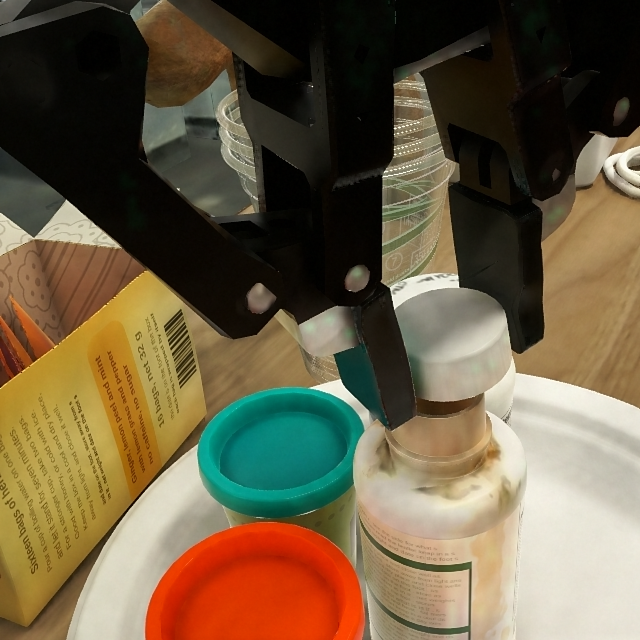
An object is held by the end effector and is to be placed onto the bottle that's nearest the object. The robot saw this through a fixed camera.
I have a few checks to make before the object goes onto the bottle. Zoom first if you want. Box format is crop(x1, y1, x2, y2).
crop(360, 290, 560, 490)
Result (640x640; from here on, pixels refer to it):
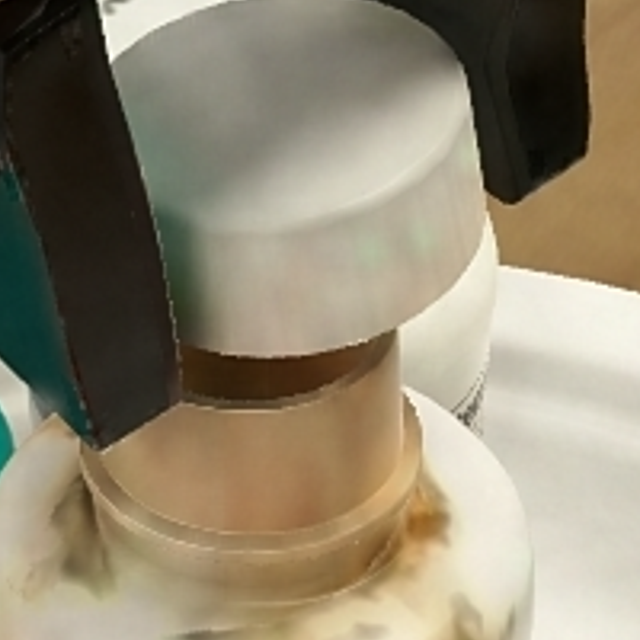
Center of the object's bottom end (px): (287, 227)
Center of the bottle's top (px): (247, 313)
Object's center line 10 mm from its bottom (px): (269, 115)
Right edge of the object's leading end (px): (486, 210)
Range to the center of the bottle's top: 17.7 cm
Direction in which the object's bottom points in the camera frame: [0.22, 0.79, 0.57]
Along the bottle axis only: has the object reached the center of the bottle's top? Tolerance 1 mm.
No
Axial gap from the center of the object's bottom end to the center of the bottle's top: 8 mm
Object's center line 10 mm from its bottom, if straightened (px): (287, 107)
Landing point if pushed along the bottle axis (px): (287, 316)
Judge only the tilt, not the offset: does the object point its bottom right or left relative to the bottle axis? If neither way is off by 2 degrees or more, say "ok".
Right
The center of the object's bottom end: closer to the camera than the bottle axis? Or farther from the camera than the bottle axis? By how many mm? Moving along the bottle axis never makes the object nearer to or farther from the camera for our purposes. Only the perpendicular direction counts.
0 mm
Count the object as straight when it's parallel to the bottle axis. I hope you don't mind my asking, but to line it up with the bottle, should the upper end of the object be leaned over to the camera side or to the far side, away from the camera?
Far side
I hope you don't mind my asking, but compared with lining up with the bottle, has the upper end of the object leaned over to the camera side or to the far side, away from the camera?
Camera side
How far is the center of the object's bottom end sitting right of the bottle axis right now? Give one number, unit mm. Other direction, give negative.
3
